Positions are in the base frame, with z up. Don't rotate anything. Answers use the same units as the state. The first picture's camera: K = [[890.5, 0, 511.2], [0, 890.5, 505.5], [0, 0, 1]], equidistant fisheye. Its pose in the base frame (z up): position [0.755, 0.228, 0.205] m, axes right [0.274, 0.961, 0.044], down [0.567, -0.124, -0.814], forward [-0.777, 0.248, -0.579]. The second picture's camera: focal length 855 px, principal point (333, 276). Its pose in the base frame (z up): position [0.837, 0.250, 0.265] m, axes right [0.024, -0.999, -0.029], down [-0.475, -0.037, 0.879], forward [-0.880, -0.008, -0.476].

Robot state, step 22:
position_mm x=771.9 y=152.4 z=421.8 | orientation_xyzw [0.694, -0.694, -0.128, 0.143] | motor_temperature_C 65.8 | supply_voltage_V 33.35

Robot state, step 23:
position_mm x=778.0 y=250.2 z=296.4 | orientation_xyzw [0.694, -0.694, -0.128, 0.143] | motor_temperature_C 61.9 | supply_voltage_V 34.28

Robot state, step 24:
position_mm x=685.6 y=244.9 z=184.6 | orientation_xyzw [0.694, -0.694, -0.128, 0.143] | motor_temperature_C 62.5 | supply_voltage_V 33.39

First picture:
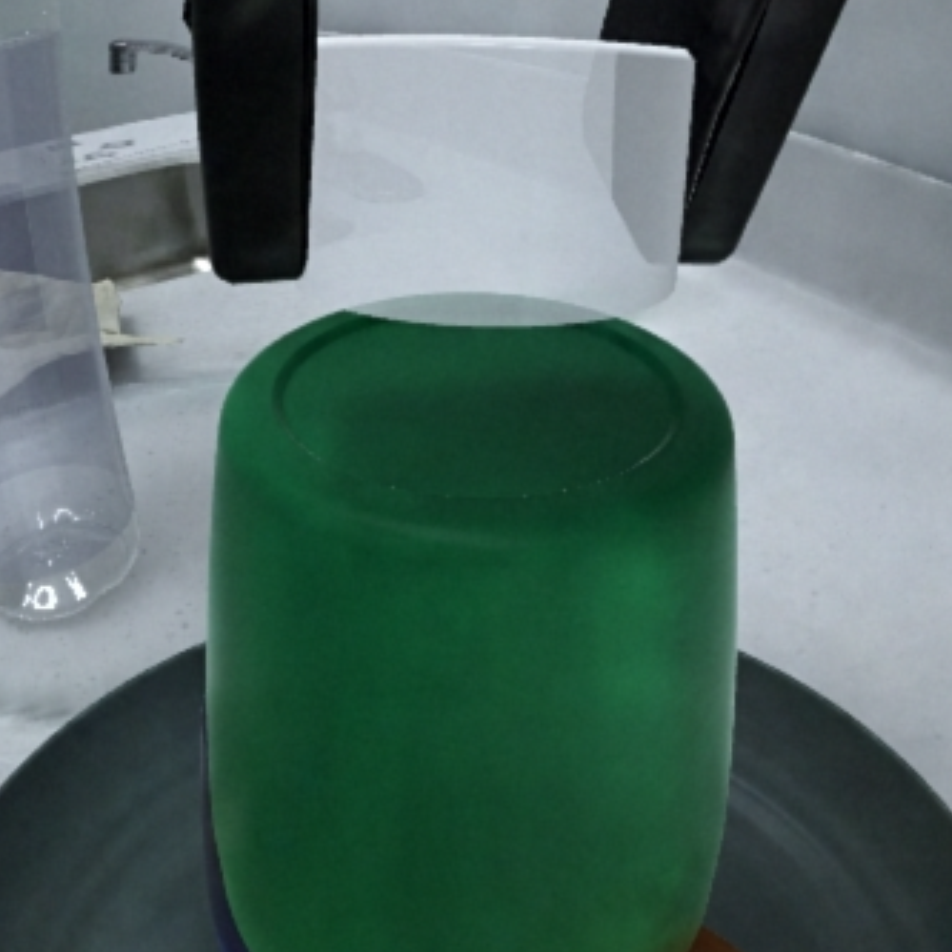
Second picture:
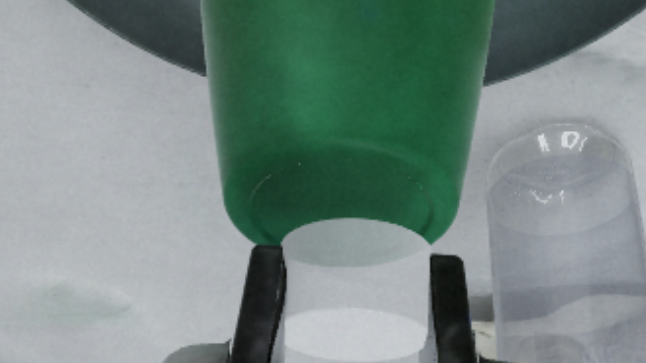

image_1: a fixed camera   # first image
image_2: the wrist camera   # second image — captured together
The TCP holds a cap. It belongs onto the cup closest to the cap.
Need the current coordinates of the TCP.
x=685.6 y=244.9 z=184.6
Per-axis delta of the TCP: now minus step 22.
x=-86.3 y=92.5 z=-237.2
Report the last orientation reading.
[0.694, -0.694, -0.128, 0.143]
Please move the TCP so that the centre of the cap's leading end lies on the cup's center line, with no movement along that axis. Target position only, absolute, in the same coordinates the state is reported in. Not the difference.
x=673.2 y=248.0 z=184.6
